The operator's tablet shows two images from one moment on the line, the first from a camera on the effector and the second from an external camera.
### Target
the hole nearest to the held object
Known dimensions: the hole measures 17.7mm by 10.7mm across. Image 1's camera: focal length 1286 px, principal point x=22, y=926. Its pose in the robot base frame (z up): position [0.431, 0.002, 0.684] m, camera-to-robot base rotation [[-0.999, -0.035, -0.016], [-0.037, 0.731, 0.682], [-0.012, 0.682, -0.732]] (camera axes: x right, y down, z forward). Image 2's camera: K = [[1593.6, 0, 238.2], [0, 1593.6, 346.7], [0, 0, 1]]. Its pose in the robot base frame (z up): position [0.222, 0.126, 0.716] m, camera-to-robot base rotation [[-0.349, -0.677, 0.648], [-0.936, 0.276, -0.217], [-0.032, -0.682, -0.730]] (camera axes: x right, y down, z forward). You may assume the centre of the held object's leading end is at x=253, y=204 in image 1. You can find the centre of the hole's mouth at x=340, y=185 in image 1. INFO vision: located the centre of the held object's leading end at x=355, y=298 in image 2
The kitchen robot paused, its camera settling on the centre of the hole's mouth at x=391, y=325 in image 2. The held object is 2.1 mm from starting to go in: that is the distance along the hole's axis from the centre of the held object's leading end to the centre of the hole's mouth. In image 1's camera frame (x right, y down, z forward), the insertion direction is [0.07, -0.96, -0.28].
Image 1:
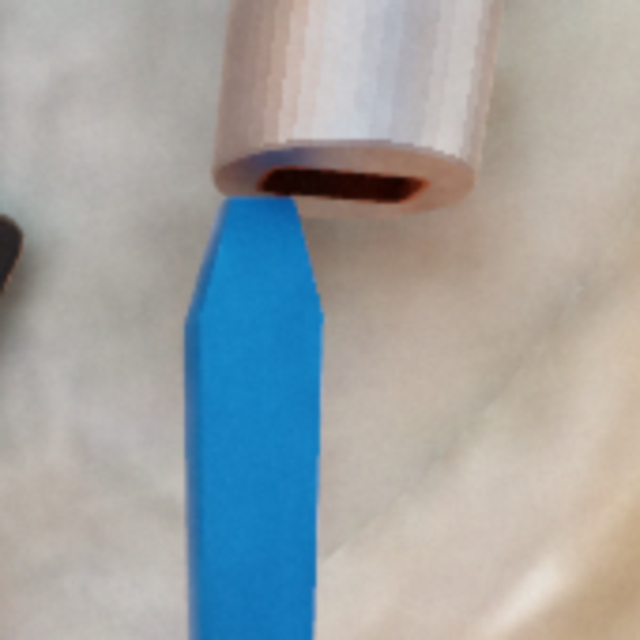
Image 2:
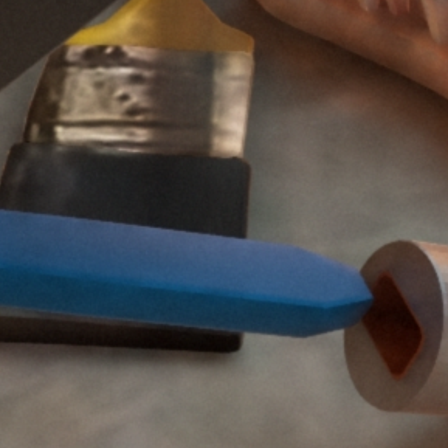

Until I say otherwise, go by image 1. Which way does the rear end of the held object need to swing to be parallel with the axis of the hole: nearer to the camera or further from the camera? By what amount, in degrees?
3° further

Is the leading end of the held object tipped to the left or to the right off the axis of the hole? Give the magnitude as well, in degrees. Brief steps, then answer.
Leading end at x=253, y=204
30 mm back along its center line: x=252, y=470
If it were straight, that would be at x=224, y=471
The difference has a component of 27.8 px to the right
At about 8.13 px/mm, that's 27.8 / 8.13 = 3.4 mm
Its rear end leans asin(3.4 / 30) = 7° that way, so its leading end points to the left
=> 7° left

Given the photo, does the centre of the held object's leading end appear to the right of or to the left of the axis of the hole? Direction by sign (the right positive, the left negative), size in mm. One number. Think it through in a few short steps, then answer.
Leading end at x=253, y=204, hole at x=340, y=185
Gap along the axis ≈ 2.1 mm
Pushed straight in, it lands at x=256, y=184
Its miss has a component of 84.6 px to the left
Scale that way ≈ 8.65 px/mm
Offset = 84.6 / 8.65 = 9.8 mm
=> -9.8

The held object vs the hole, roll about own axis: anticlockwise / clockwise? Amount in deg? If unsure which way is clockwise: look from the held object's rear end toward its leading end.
5° clockwise
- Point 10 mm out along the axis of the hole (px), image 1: x=328, y=279
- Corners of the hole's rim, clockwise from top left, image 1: x=275, y=165, x=430, y=179, x=402, y=204, x=256, y=191
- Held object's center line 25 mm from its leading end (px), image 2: x=244, y=285
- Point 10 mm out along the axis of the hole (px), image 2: x=343, y=319
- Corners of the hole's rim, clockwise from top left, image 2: x=386, y=269, x=425, y=337, x=396, y=382, x=359, y=313
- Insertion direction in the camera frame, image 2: [0.86, 0.09, 0.50]
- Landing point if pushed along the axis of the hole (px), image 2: x=365, y=299
